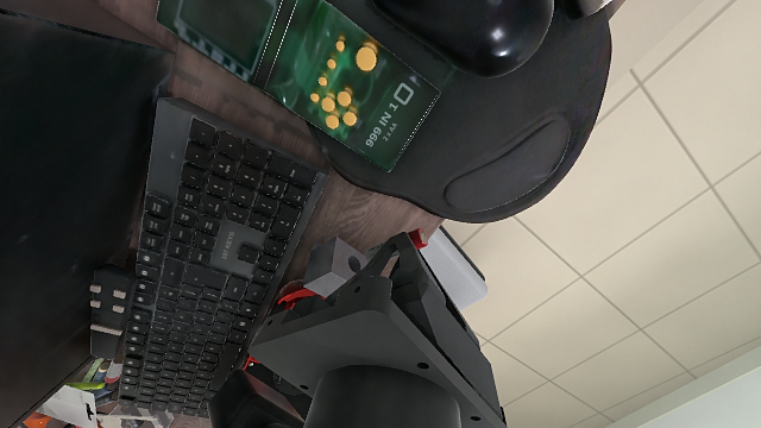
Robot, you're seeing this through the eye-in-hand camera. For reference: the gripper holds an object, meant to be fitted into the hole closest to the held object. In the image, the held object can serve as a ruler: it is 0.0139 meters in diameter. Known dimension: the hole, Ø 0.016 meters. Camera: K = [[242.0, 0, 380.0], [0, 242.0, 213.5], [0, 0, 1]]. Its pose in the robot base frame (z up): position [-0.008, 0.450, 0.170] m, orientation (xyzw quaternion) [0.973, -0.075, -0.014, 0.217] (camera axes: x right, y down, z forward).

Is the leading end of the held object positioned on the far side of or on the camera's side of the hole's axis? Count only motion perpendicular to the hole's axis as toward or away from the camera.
Camera's side
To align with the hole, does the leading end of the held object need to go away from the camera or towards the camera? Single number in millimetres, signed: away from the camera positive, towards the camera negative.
8.1
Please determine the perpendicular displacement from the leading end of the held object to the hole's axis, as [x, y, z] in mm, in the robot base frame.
[3.2, -2.7, -7.0]
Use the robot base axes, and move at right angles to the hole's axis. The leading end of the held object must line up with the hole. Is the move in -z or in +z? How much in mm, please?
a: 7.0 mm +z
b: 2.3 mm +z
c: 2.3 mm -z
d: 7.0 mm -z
d
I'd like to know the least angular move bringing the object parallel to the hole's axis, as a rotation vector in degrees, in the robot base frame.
[-2, 2, 4]
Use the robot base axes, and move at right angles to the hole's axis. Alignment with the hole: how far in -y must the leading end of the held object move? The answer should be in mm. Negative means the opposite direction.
2.7
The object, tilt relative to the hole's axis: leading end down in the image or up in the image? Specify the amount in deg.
5° up
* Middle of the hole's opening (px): (354, 264)
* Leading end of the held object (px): (370, 257)
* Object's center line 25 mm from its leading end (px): (395, 247)
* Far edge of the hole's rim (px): (359, 261)
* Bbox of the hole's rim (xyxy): [348, 255, 360, 273]
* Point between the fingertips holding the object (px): (403, 242)
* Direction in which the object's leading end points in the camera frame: [-0.81, 0.38, 0.46]
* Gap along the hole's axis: 23.1 mm
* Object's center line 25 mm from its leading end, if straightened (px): (394, 244)
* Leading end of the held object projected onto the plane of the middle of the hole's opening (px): (349, 267)
